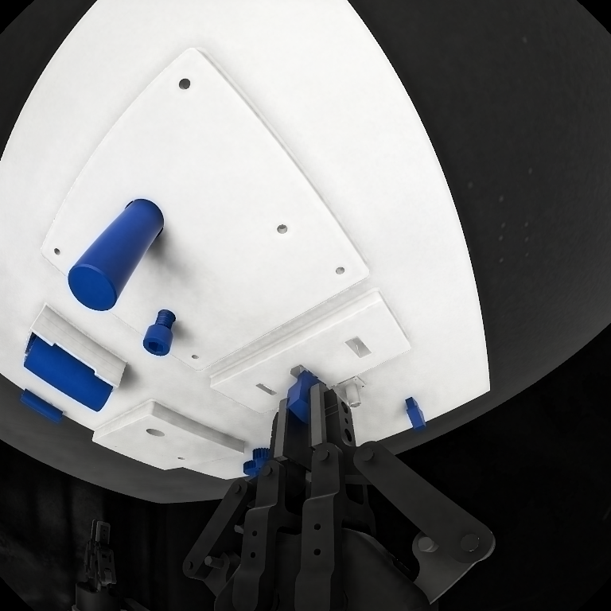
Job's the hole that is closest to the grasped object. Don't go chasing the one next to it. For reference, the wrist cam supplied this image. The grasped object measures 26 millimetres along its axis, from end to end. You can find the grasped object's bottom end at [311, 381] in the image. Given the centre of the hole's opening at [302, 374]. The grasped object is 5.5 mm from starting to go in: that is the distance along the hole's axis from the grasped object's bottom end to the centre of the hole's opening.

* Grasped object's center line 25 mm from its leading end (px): [308, 412]
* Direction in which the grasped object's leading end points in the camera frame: [0.08, -0.43, 0.90]
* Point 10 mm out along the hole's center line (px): [304, 389]
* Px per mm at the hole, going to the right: 1.7
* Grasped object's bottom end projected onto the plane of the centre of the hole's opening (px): [310, 373]
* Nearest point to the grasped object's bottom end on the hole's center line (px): [303, 382]
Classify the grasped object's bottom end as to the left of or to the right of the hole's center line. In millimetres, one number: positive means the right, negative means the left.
4.4
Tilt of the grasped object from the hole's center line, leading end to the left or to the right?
Right
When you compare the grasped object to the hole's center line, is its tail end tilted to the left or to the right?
Left
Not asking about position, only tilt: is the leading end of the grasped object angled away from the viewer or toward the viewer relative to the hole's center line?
Away
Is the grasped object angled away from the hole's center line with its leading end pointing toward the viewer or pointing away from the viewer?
Away
